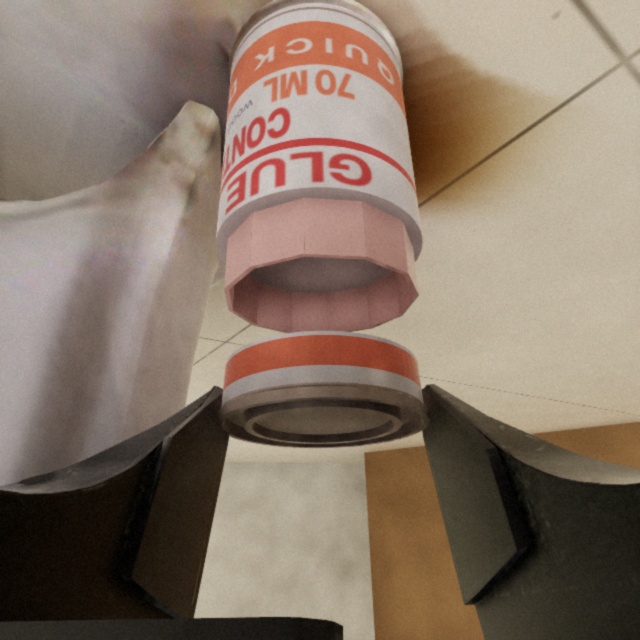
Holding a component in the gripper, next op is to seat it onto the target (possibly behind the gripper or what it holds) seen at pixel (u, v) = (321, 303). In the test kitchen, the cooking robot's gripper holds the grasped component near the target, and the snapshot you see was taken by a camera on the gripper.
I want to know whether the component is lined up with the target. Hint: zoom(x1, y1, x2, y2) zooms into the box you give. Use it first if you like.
zoom(160, 110, 510, 460)
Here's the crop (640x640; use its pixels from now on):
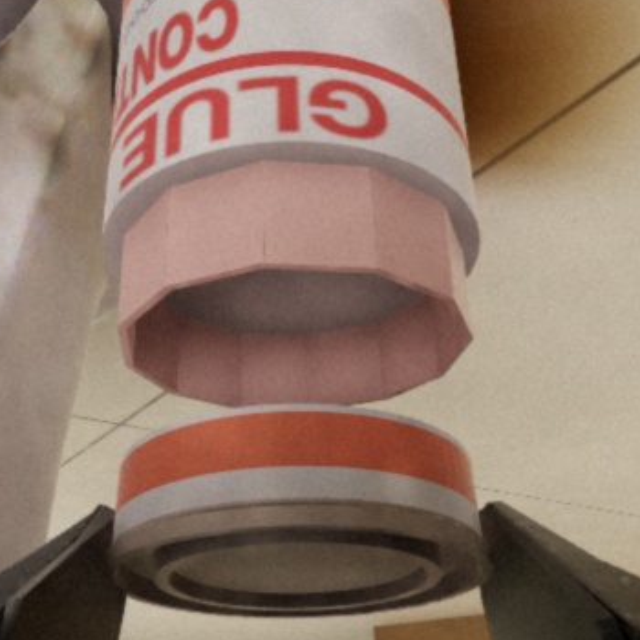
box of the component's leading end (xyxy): [120, 403, 471, 530]

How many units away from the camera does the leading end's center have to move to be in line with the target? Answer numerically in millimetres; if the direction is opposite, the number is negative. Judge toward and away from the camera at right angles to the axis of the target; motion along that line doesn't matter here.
-23.9

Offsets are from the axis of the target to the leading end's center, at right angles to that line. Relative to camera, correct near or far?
Near
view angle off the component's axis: 70 degrees
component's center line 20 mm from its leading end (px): (298, 582)
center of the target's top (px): (294, 353)
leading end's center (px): (296, 479)
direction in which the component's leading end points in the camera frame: [-0.02, -0.88, 0.47]
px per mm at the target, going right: 5.7
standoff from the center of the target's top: 16.5 mm
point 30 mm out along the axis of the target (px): (298, 524)

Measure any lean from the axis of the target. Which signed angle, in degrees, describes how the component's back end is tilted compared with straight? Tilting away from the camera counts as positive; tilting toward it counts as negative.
-6°

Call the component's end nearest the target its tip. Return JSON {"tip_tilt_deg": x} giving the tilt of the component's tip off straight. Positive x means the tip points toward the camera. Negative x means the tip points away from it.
{"tip_tilt_deg": -6}
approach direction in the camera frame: [-0.02, -0.93, 0.37]
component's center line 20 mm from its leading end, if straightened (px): (299, 584)
